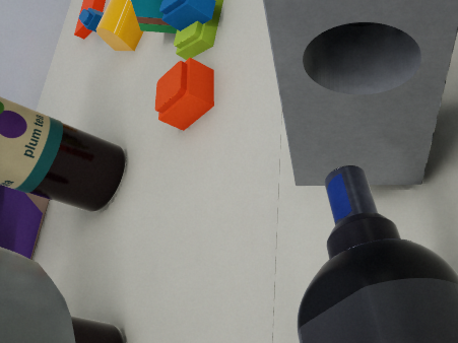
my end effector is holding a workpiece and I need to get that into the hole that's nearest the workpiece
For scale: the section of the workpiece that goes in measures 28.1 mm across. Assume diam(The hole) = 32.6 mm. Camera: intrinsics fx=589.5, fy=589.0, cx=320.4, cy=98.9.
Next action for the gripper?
Tilt the workpiece's back end 13 deg left and 9 deg away from the camera, pivoting on its leading end. Move the workpiece 5.3 mm right. Then push it straight in.
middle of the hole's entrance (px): (361, 61)
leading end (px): (344, 177)
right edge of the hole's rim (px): (421, 59)
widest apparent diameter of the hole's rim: 119 px
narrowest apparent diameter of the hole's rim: 72 px
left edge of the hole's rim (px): (302, 63)
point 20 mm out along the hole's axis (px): (364, 123)
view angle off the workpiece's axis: 56 deg
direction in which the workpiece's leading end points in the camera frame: [-0.20, -0.71, 0.67]
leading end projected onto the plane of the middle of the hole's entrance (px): (342, 63)
